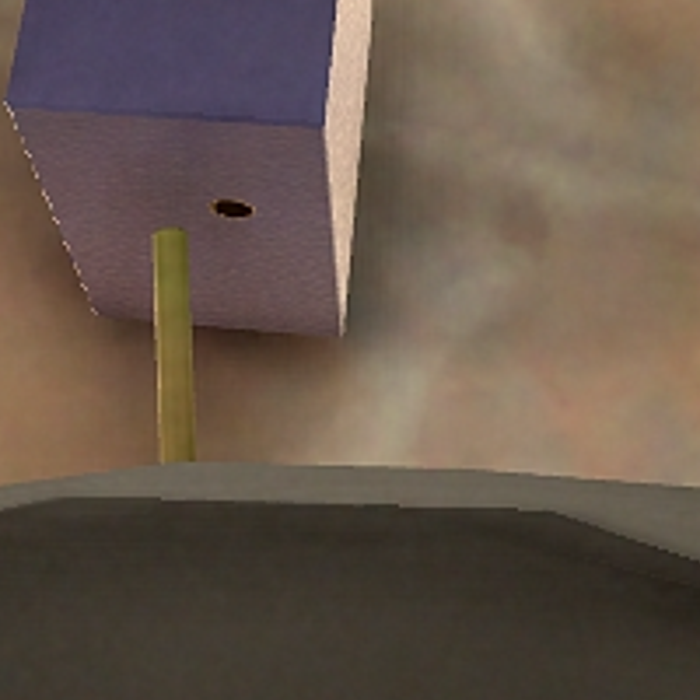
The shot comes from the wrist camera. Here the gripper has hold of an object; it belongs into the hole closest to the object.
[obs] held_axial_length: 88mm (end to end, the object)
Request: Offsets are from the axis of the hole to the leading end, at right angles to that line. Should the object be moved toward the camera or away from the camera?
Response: away from the camera

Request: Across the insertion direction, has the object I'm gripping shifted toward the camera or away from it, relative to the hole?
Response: It has shifted toward the camera.

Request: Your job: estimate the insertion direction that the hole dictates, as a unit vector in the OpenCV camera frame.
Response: [0.14, -0.87, 0.47]

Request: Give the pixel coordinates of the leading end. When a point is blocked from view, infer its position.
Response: [170, 234]

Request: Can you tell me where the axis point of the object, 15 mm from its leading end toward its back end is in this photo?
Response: [173, 366]

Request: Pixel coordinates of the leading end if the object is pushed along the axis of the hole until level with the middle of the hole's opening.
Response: [177, 184]

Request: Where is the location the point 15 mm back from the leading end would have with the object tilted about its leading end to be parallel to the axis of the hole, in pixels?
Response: [151, 364]

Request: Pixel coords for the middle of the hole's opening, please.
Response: [231, 209]

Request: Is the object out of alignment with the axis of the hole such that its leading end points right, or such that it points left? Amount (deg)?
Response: 8.9° left

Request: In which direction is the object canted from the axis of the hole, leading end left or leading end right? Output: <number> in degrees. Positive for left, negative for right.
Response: 8.9

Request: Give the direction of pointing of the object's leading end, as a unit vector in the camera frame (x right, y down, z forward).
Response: [-0.01, -0.88, 0.47]

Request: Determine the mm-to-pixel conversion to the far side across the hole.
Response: 3.6

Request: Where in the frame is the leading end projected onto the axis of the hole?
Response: [225, 258]

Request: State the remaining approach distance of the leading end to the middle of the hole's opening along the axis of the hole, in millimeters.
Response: 6.0 mm
